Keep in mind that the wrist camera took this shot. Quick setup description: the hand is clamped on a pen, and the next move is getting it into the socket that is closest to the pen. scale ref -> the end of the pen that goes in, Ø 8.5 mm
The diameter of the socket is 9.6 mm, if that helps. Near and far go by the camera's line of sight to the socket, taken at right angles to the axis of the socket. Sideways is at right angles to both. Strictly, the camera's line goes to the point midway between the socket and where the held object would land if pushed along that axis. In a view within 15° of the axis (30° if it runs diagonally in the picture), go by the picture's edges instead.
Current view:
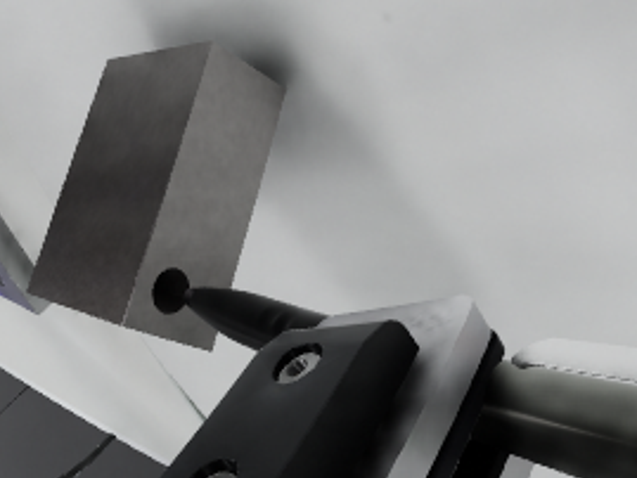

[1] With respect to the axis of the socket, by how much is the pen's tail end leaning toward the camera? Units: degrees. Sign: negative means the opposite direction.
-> +17
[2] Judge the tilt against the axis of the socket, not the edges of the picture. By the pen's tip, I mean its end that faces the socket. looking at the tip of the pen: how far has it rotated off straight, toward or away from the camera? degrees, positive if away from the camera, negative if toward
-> +17°
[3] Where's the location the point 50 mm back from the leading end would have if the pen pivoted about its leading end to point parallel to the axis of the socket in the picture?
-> (413, 340)
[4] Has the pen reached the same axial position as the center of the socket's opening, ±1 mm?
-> No
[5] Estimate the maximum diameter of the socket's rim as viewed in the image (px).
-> 47 px
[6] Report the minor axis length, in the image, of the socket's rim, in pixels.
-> 37 px
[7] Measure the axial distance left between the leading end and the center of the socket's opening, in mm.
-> 8.5 mm
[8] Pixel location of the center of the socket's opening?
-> (171, 291)
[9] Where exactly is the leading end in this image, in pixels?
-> (191, 296)
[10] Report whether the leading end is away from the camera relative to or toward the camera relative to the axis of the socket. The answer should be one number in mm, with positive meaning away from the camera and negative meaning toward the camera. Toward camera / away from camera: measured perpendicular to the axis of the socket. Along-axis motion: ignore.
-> -1.9
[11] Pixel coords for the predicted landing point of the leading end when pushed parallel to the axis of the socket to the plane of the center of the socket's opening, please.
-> (163, 290)
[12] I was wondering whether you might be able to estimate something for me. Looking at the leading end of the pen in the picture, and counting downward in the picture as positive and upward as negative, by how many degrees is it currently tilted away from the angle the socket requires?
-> -4°
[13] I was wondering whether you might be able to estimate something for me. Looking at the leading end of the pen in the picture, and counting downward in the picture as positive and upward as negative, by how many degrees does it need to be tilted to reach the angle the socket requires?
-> +4°
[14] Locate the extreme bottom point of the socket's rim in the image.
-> (165, 314)
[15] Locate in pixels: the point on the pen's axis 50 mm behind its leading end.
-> (336, 350)
